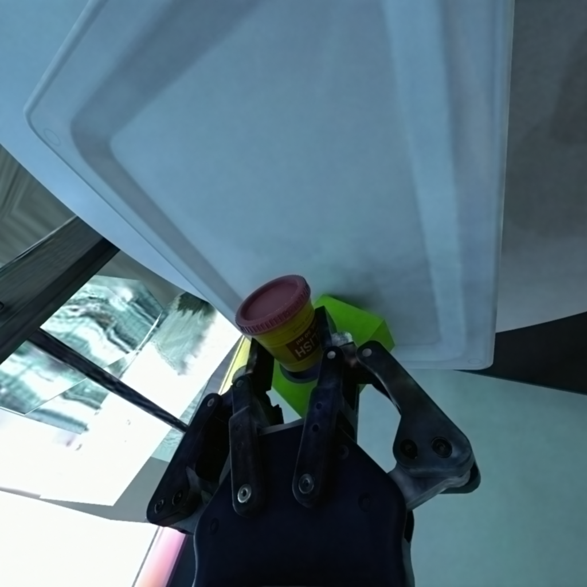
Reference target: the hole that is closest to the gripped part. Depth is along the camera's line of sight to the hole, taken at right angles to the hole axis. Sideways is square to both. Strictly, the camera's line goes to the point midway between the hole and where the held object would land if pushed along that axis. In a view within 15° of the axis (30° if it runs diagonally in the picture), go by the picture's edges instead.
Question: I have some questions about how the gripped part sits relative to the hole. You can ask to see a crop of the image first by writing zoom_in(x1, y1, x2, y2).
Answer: zoom_in(230, 280, 420, 470)
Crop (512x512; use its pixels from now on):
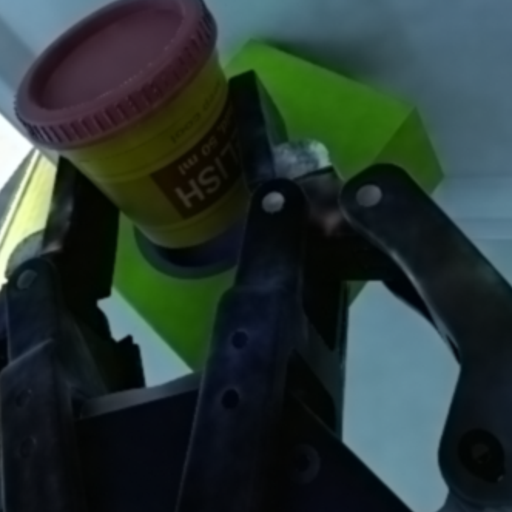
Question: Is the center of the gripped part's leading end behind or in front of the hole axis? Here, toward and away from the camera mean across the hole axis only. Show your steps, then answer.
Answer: Leading end at (199, 192), hole at (205, 198)
Gap along the axis ≈ 16.8 mm
Pushed straight in, it lands at (225, 223)
Its miss has a component of 31.1 px toward the viewer
Scale that way ≈ 2.73 px/mm
Offset = 31.1 / 2.73 = 11.4 mm
Answer: In front
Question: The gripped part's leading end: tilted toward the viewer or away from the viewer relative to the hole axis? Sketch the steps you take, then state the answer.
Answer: Leading end at (199, 192)
50 mm back along its center line: (106, 50)
If it were straight, that would be at (102, 79)
The difference has a component of 23.2 px away from the viewer
At about 2.52 px/mm, that's 23.2 / 2.52 = 9.2 mm
Its rear end leans asin(9.2 / 50) = 11° that way, so its leading end points toward the viewer
Answer: Toward
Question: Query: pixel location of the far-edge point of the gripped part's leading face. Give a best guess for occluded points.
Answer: (173, 163)
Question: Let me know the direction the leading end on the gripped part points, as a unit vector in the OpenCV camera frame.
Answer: [0.46, 0.77, 0.44]
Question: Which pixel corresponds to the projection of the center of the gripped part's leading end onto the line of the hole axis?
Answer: (180, 168)
